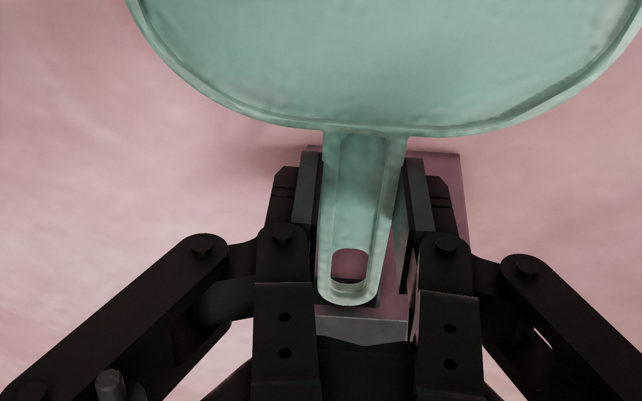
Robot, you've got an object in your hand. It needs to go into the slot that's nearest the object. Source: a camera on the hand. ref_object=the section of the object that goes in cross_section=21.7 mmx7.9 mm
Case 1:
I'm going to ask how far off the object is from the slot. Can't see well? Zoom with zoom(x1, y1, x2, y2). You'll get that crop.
zoom(240, 160, 460, 380)
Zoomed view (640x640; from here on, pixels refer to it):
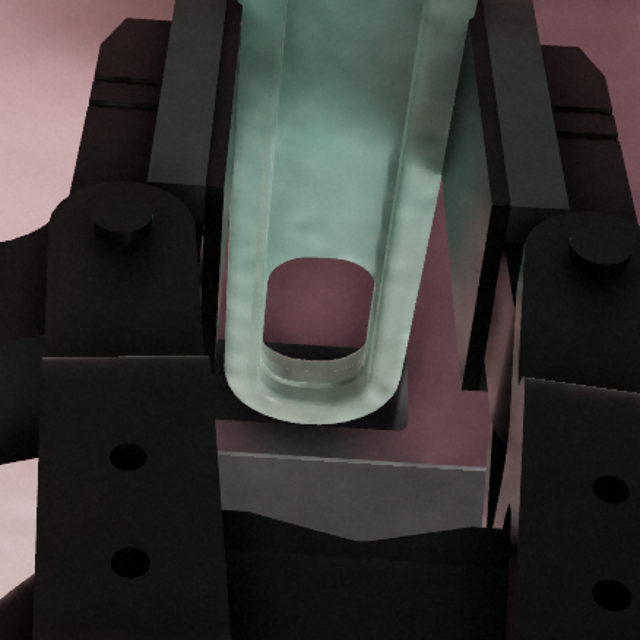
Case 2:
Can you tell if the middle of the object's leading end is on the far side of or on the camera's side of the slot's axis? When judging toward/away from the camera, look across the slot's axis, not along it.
camera's side
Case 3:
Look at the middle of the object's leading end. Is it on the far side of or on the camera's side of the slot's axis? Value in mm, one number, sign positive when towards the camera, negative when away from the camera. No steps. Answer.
4.7
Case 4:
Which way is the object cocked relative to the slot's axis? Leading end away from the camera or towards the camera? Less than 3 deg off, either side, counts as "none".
towards
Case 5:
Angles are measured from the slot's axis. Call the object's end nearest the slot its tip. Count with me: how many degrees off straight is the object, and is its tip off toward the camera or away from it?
6.8 degrees, toward the camera.
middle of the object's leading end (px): (307, 402)
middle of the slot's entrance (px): (307, 384)
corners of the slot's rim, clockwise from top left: (210, 338), (407, 351), (408, 431), (204, 418)
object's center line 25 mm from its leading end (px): (322, 271)
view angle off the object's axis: 37.4 deg
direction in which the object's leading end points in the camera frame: [-0.04, 0.72, 0.70]
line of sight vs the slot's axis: 31.1 deg
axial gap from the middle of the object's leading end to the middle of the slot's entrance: 3.4 mm
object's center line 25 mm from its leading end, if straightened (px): (321, 291)
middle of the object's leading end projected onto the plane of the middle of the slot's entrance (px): (305, 416)
